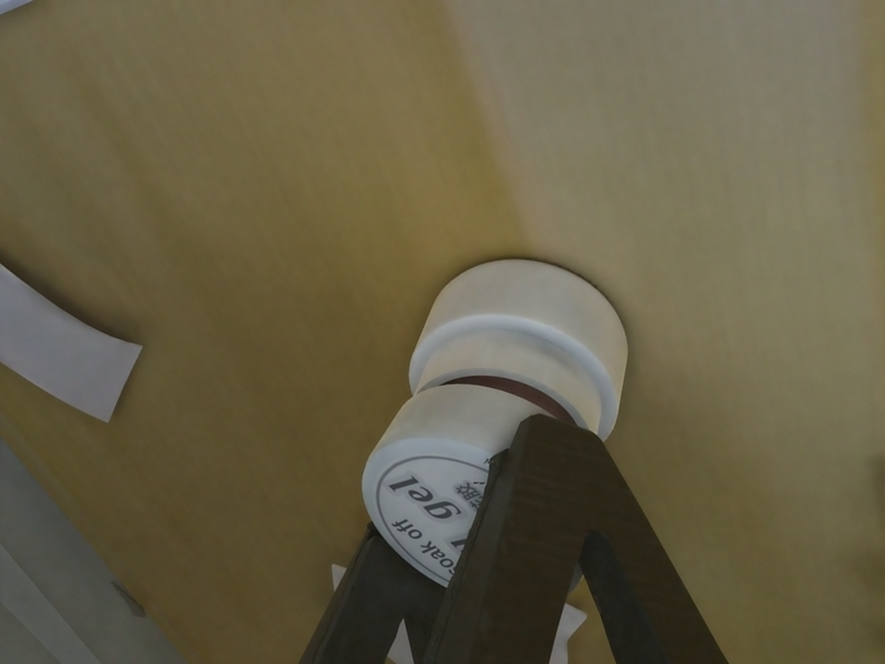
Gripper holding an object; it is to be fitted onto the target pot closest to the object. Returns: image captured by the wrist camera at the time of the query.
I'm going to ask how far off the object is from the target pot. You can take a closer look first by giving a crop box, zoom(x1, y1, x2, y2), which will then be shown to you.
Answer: zoom(340, 270, 690, 620)
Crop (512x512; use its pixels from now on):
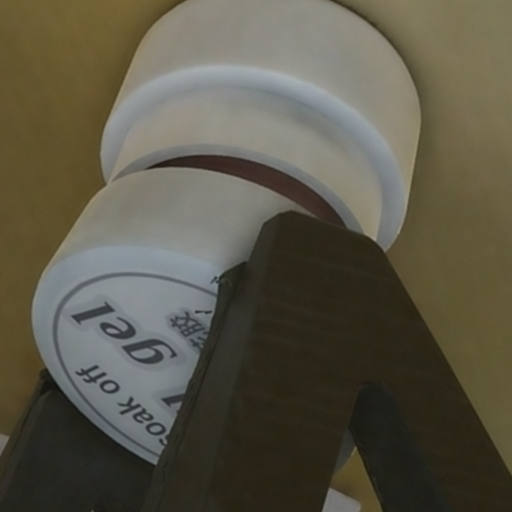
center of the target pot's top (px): (232, 246)
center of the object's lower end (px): (230, 296)
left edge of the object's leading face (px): (78, 230)
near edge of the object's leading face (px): (262, 183)
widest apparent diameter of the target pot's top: 278 px
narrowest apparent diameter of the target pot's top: 184 px
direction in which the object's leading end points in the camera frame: [0.40, -0.60, 0.69]
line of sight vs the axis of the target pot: 49°
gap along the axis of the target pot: 8 mm
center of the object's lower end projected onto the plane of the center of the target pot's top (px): (247, 236)

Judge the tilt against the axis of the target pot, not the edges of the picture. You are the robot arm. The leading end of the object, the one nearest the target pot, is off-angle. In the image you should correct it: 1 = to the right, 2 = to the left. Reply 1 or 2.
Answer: 2

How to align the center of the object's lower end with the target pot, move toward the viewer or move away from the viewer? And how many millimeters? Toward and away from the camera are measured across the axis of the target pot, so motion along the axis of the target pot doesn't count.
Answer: away, 2 mm

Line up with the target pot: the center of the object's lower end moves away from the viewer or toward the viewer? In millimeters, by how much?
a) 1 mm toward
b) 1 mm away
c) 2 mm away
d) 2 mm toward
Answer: c
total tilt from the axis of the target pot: 9°
